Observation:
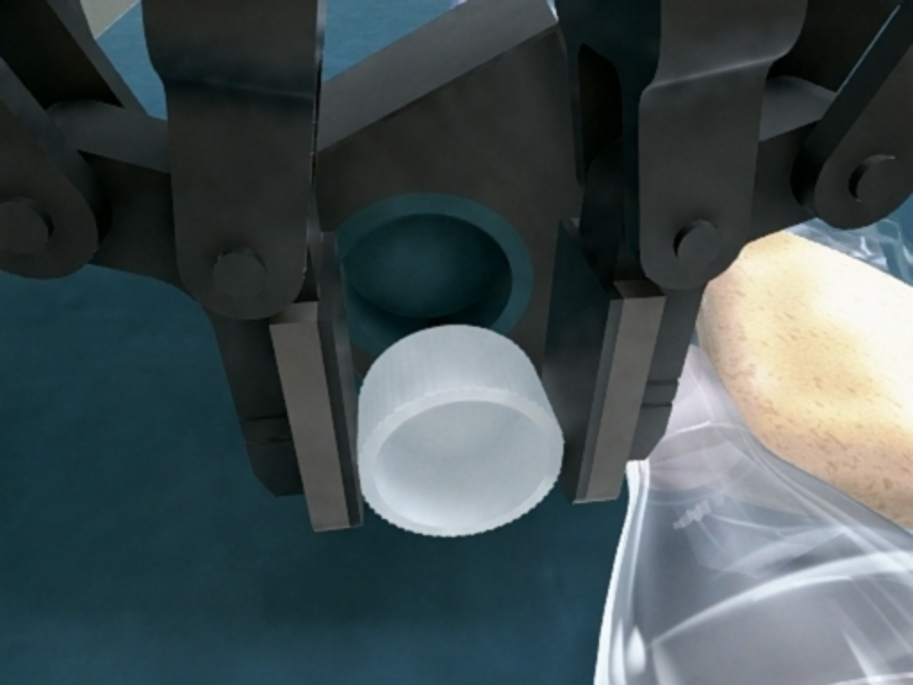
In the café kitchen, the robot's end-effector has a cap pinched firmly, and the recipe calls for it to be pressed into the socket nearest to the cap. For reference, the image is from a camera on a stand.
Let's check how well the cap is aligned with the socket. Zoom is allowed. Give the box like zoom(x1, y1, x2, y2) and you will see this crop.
zoom(250, 80, 700, 530)
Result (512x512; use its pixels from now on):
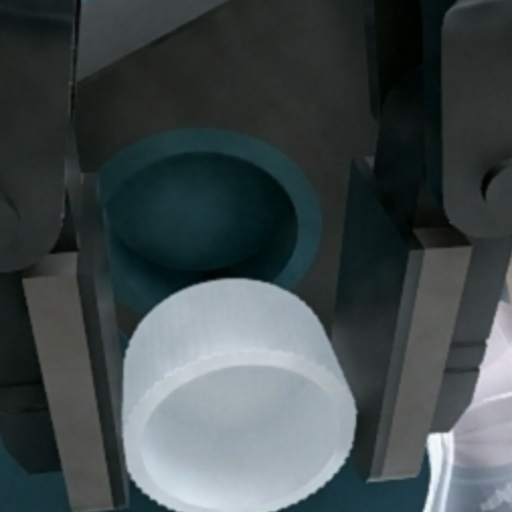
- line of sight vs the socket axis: 39°
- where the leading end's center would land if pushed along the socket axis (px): (218, 256)
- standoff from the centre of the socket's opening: 23.7 mm
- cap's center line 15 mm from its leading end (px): (239, 429)

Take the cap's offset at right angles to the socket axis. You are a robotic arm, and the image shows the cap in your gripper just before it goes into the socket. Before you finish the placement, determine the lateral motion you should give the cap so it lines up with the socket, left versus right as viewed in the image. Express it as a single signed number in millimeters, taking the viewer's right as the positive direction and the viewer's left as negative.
-2.9 mm

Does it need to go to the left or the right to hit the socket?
left

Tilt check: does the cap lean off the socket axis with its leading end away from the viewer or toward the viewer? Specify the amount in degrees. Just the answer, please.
away, 9°

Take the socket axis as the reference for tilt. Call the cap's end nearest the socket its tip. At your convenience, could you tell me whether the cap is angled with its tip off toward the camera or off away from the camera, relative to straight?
Away
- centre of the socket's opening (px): (200, 237)

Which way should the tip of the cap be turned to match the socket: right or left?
Right

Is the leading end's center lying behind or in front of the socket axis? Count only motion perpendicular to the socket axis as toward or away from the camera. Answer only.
behind

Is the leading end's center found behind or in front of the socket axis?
behind
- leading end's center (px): (226, 358)
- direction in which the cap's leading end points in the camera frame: [-0.13, -0.57, 0.81]
